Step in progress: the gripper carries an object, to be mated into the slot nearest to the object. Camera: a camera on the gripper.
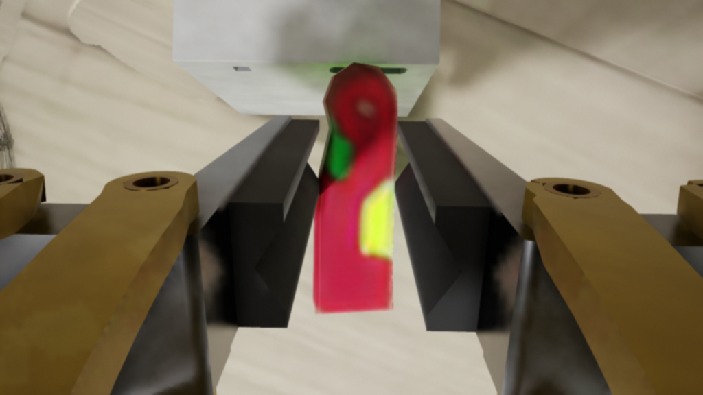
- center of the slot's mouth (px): [368, 70]
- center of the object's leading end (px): [362, 63]
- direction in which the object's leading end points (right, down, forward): [0.03, -0.98, -0.21]
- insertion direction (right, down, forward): [0.01, -1.00, 0.01]
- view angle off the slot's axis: 75 degrees

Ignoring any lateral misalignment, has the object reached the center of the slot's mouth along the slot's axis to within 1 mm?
yes
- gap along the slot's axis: 1 mm
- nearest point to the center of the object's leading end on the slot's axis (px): [368, 73]
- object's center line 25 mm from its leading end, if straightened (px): [361, 156]
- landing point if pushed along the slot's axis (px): [362, 60]

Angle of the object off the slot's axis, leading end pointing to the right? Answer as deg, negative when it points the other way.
+1

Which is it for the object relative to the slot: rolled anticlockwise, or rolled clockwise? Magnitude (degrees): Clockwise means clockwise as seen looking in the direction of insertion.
13 degrees clockwise

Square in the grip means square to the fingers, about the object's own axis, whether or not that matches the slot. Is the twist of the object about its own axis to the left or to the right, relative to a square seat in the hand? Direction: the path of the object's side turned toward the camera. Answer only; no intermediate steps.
right

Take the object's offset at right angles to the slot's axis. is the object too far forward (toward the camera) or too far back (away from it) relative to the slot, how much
too far forward, 10 mm

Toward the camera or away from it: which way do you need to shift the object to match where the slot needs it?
Away

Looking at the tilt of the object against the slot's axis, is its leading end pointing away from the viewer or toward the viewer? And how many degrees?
13 degrees toward

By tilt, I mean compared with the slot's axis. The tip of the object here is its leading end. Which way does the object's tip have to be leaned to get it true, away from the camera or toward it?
Away
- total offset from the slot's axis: 10 mm
